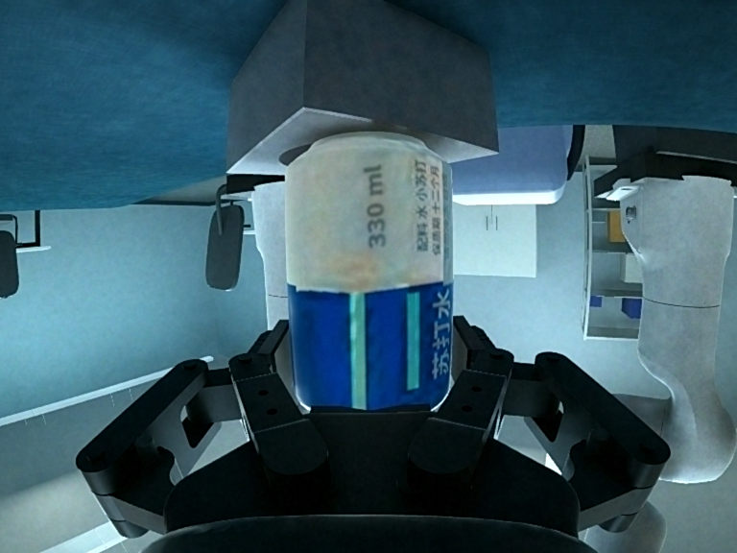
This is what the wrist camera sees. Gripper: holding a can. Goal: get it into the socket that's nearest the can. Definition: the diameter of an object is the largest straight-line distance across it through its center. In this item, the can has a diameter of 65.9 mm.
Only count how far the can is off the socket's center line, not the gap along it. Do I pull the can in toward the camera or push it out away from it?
Push it out away from the camera, 22.9 mm.
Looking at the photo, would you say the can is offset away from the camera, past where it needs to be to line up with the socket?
No
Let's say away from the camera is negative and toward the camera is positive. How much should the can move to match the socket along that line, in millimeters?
-22.9 mm
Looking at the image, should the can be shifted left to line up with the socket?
Yes
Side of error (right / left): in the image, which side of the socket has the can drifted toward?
Right
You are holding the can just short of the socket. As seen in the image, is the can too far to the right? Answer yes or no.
Yes
